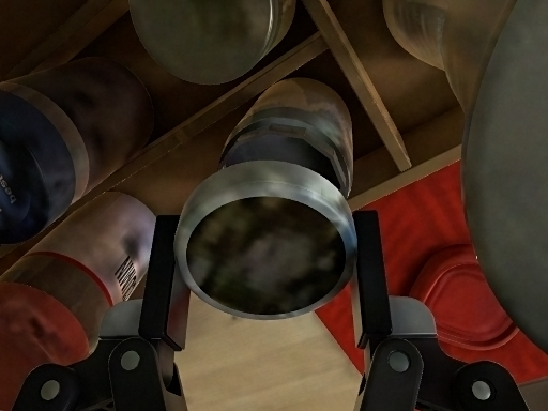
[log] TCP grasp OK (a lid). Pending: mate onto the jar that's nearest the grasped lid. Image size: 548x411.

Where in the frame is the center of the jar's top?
(279, 193)
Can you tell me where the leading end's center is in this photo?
(267, 235)
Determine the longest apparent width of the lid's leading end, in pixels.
174 px
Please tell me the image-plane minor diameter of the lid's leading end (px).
135 px
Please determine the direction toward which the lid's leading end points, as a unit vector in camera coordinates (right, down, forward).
[0.00, -0.60, 0.80]
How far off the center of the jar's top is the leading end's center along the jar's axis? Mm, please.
29.2 mm
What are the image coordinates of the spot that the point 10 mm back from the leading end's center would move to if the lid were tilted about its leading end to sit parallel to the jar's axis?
(261, 252)
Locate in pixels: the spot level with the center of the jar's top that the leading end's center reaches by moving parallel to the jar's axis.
(279, 194)
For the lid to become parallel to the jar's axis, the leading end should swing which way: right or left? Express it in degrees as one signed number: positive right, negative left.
10.4
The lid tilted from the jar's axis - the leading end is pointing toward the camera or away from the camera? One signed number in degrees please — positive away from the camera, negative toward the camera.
-7.0
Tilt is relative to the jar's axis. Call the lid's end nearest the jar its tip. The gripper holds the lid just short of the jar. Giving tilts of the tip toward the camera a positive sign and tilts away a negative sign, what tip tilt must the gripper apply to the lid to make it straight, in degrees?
-7.0°
